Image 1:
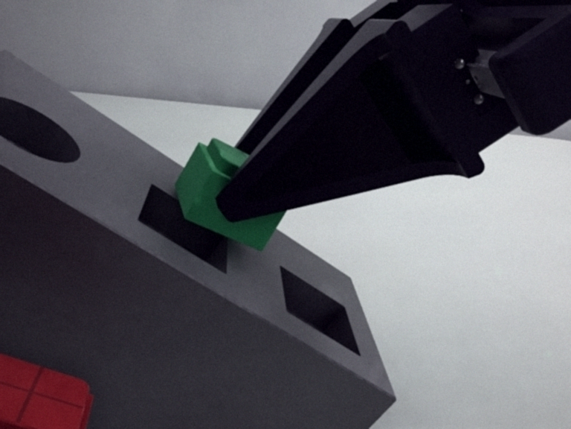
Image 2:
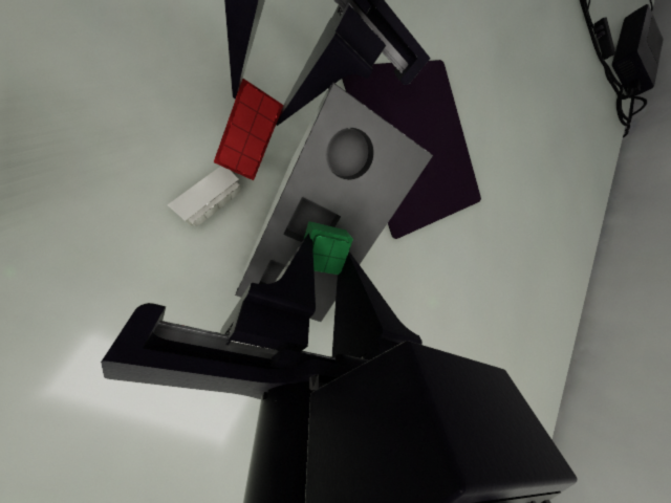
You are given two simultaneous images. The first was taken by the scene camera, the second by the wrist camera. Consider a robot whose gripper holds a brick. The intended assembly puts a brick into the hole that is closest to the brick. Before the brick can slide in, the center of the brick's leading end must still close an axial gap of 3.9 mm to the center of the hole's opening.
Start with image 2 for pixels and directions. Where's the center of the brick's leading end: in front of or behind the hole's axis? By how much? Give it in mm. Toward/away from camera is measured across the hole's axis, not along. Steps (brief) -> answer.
Image 2: leading end at [322, 243], hole at [312, 225]
Image 1: leading end at [216, 217], hole at [187, 226]
Let g be the gap along the axis, d the offset away from image 2's camera, and s the offset to the right in image 2
s ≈ 5.1 mm
In image 2 it looks 15.8 mm out along the axis: 0.36 g + 0.93 d - 0.04 s = 15.8
In image 1 it looks 9.3 mm out along the axis: 0.93 g + 0.28 d + 0.25 s = 9.3
Solving: g = 3.9 mm, d = 15.7 mm
=> Behind, 15.7 mm
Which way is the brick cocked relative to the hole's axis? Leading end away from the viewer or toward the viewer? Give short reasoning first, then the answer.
Leading end at [322, 243]
20 mm back along its center line: [327, 254]
If it were straight, that would be at [324, 255]
The difference has a component of 0.9 px toward the viewer
At about 1.2 px/mm, that's 0.9 / 1.2 = 0.8 mm
Its rear end leans asin(0.8 / 20) = 2° that way, so its leading end points away from the viewer
=> Away
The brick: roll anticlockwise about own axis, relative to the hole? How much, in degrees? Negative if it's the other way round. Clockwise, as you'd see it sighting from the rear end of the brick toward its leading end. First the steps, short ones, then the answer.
Across its leading end, its midline runs from [303, 240] to [340, 247]
Matched to the hole, that would run from [304, 236] to [338, 250]
So it's rolled about 11° anticlockwise
=> 11
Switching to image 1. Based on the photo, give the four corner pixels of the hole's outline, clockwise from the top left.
[151, 183], [227, 231], [226, 274], [137, 220]
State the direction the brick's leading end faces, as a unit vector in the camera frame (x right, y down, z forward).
[-0.52, 0.83, 0.23]
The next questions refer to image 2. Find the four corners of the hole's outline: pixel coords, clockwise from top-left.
[302, 196], [341, 216], [321, 250], [283, 234]
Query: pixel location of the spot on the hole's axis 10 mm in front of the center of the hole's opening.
[312, 230]
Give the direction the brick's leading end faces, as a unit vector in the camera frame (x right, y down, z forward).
[-0.25, -0.40, 0.88]
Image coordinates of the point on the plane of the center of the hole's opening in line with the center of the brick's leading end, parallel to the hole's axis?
[321, 241]
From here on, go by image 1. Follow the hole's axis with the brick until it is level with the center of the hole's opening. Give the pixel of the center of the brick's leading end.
[210, 224]
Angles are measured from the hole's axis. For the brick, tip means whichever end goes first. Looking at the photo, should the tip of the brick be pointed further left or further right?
It should be pointed further left.
